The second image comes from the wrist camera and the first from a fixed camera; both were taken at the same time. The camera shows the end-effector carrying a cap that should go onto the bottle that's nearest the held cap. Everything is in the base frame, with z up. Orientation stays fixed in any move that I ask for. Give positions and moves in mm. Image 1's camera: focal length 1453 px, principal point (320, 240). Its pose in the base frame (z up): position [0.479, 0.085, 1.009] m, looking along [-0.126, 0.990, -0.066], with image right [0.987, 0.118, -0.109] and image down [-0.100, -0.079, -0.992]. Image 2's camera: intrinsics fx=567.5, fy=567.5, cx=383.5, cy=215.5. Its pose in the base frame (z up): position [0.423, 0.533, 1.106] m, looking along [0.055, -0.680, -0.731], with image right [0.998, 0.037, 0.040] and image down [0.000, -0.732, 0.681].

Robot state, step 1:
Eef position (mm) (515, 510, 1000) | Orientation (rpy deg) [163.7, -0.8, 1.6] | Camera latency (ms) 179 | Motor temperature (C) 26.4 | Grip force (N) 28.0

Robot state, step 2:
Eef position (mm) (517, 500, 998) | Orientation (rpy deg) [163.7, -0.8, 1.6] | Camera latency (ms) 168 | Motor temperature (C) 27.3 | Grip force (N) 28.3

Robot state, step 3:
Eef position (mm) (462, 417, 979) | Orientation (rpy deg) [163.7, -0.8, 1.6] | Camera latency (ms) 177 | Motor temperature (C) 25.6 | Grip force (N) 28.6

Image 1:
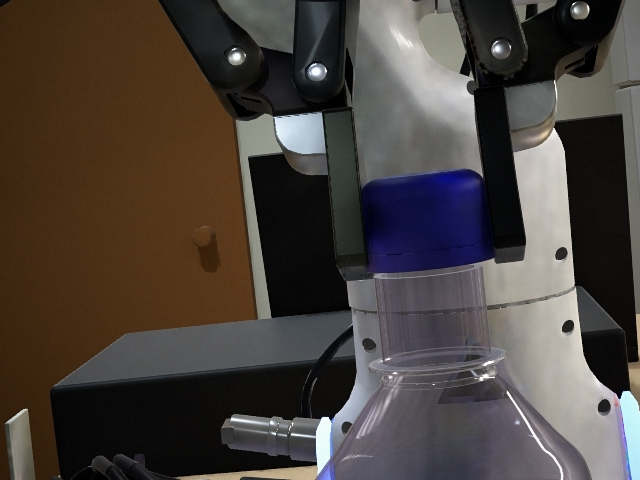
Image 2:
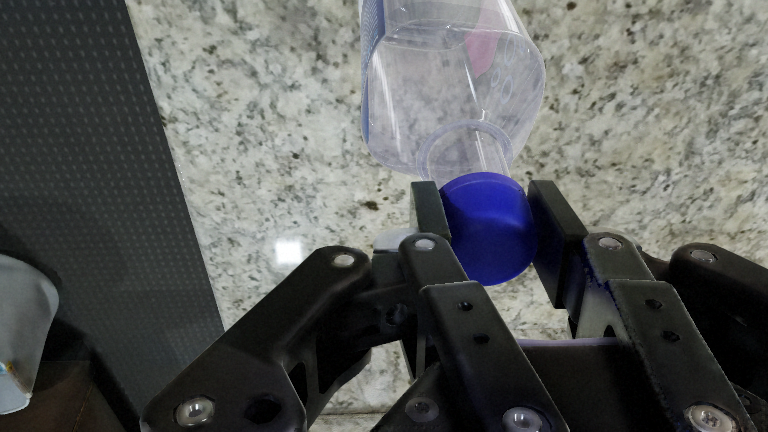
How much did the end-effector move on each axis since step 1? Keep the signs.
(-53, -93, -21)
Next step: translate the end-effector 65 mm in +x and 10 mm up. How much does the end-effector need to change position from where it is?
(65, 0, 10)
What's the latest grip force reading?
28.6 N
